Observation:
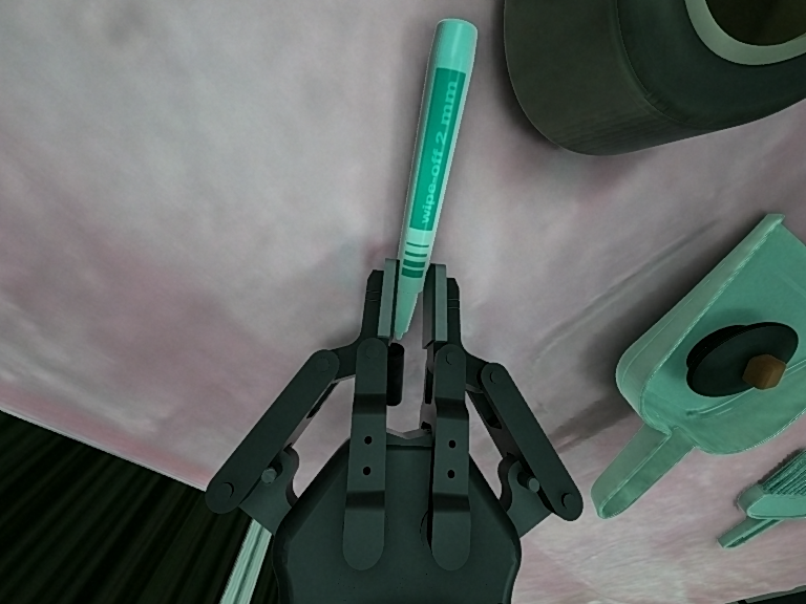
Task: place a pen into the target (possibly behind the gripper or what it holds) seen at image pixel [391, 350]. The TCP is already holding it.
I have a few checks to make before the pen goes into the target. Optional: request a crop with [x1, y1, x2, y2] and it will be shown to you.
[340, 270, 450, 380]
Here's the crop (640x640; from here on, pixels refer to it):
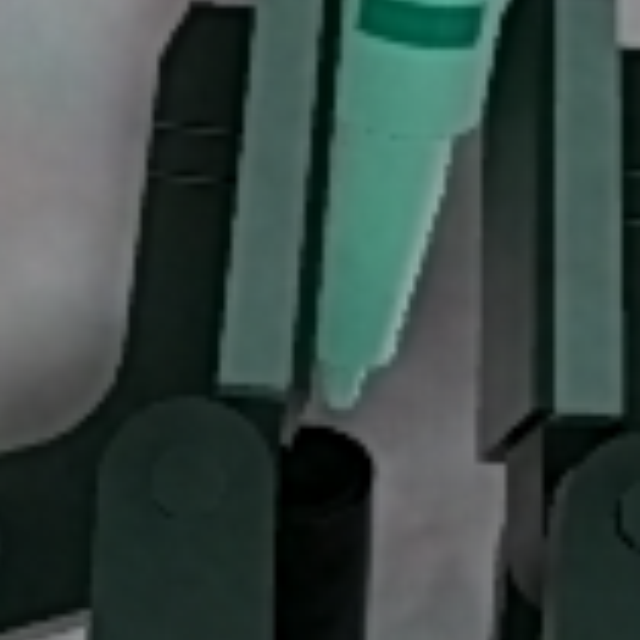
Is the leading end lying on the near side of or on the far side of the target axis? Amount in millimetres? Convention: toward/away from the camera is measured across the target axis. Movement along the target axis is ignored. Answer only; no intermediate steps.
Far side, 2.5 mm
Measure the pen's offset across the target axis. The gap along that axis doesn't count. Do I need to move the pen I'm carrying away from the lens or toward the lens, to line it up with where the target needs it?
I need to move it toward the lens.
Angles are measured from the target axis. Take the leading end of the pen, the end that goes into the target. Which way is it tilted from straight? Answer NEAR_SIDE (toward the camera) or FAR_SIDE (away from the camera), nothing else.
FAR_SIDE
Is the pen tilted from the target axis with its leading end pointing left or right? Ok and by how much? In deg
Left, 8.6°
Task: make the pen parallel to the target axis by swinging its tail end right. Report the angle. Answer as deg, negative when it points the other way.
-8.6
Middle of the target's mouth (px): [298, 469]
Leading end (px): [338, 403]
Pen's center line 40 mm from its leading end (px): [402, 66]
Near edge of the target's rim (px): [298, 507]
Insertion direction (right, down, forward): [0.00, 0.88, 0.48]
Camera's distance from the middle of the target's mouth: 16.7 cm
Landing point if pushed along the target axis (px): [338, 453]
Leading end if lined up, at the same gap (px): [297, 419]
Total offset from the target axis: 4.9 mm
